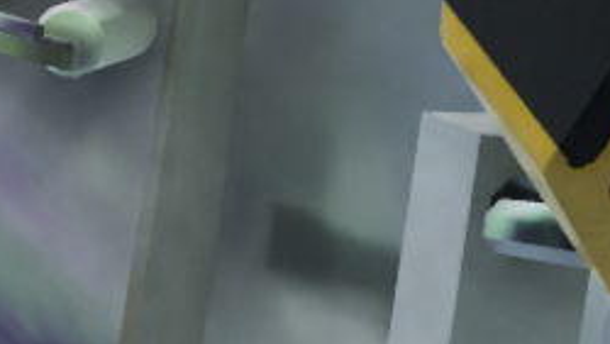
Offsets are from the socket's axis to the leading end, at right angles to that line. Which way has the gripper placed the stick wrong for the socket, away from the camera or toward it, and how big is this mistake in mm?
Toward the camera, 4 mm.

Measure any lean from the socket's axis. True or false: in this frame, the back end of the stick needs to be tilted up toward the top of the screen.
False

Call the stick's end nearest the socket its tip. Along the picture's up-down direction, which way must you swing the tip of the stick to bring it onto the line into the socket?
Upward

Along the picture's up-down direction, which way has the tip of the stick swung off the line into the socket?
Downward

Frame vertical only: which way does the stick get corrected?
Toward the top

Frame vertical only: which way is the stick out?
Toward the bottom

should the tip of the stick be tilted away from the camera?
no
